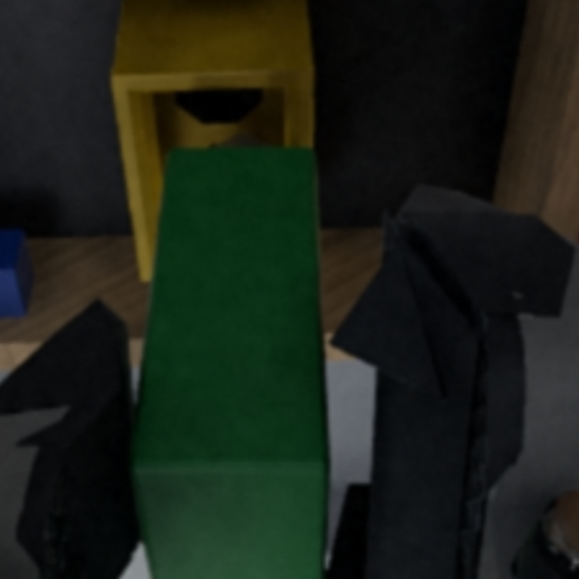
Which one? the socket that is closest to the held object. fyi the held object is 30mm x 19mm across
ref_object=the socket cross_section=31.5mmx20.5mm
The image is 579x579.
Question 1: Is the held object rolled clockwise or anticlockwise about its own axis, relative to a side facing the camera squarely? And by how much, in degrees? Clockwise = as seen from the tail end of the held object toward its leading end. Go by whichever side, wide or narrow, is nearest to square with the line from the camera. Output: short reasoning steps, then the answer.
Across its leading end, its midline runs from (209, 195) to (280, 194)
Square to the camera, that would run from (209, 193) to (280, 195)
So it's rolled about 3° anticlockwise
=> Anticlockwise, 3 degrees

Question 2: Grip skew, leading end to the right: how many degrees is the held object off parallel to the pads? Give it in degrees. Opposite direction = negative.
1

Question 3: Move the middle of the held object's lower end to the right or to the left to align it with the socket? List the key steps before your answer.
Leading end at (244, 194), socket at (219, 185)
Gap along the axis ≈ 5.0 mm
Pushed straight in, it lands at (244, 172)
Its miss has a component of 24.9 px to the right
Scale that way ≈ 6.91 px/mm
Offset = 24.9 / 6.91 = 3.6 mm
=> Left

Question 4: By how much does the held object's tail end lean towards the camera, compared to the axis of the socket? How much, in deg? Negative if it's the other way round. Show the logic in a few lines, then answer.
If it were straight, the held object would be seen about 39° from end-on
It's seen about 39° from end-on
Its tail end leans 39 - 39 = 0°
=> 0

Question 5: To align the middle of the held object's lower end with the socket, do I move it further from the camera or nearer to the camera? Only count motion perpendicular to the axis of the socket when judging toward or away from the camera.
Further

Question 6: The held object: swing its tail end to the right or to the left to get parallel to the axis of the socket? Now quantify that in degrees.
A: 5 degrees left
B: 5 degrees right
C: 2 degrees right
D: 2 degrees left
C

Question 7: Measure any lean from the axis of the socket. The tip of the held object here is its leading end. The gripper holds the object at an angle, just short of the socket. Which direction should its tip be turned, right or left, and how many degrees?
Left, 2 degrees
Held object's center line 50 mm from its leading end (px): (235, 496)
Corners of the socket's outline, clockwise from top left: (130, 91), (296, 85), (296, 266), (154, 271)
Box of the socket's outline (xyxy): [130, 85, 296, 271]
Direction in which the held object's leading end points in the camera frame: [0.02, -0.70, 0.71]
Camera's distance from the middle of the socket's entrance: 14.9 cm
